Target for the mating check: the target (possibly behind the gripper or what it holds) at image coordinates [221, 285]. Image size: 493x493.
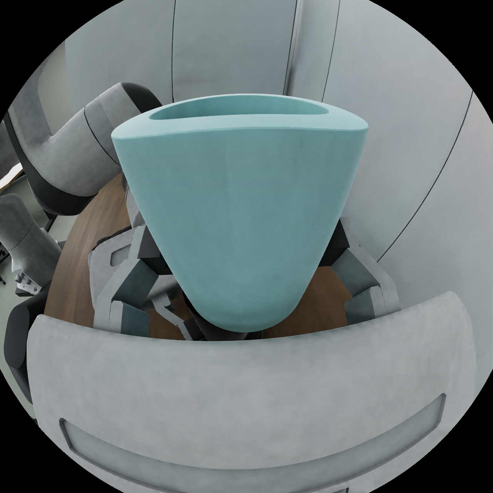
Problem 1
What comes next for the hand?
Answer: Tilt the gripped object's top 6° right, pivoting on its lower end. Move the gripped object 12.6 mm left and 2.9 mm toward the camera. Then push it straight on.
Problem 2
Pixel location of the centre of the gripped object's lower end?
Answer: (244, 273)
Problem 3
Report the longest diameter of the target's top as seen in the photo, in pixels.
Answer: 79 px
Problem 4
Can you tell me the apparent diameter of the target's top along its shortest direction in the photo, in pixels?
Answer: 69 px
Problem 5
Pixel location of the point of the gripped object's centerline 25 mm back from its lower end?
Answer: (243, 242)
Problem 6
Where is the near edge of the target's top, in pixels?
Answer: (218, 323)
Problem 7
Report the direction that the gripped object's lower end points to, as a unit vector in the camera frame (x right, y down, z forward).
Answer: [0.01, 0.65, 0.76]
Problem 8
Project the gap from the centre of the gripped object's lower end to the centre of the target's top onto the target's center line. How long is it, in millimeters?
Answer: 8.9 mm
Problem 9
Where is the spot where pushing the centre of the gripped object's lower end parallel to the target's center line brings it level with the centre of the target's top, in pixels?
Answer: (243, 281)
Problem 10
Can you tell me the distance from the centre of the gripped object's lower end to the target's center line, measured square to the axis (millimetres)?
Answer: 12.9 mm
